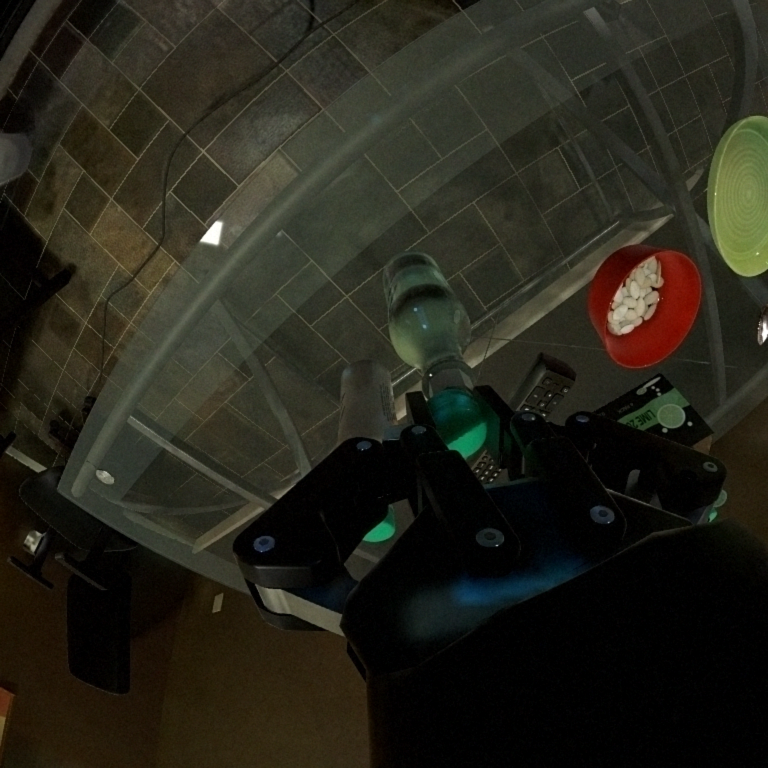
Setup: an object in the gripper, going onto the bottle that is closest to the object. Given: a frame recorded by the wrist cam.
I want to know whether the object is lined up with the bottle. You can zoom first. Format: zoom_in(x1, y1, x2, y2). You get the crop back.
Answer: zoom_in(400, 350, 510, 460)
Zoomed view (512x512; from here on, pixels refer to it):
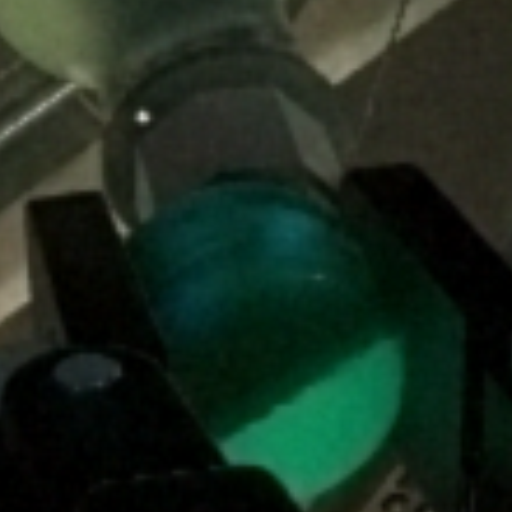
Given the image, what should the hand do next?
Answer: Tilt the object's rear end 3.9° left and 12.3° away from the camera, pivoting on its leading end. Move the object 3.8 mm right. Then slide it straight on.
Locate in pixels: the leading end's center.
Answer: (232, 304)
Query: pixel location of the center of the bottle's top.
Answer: (256, 246)
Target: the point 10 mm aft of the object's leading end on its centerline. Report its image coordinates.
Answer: (255, 357)
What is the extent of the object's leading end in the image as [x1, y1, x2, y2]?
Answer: [97, 179, 364, 420]
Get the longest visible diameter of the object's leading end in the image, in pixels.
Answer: 274
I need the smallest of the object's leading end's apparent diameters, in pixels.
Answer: 233
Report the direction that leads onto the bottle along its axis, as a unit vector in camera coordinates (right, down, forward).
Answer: [-0.06, -0.59, 0.80]
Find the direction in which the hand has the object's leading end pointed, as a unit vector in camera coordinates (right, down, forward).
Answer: [-0.05, -0.40, 0.92]
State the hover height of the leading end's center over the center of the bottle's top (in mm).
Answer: 6.5
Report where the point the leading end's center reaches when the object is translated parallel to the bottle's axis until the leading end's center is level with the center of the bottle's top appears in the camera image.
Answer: (219, 260)
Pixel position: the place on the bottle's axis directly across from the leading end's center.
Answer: (270, 290)
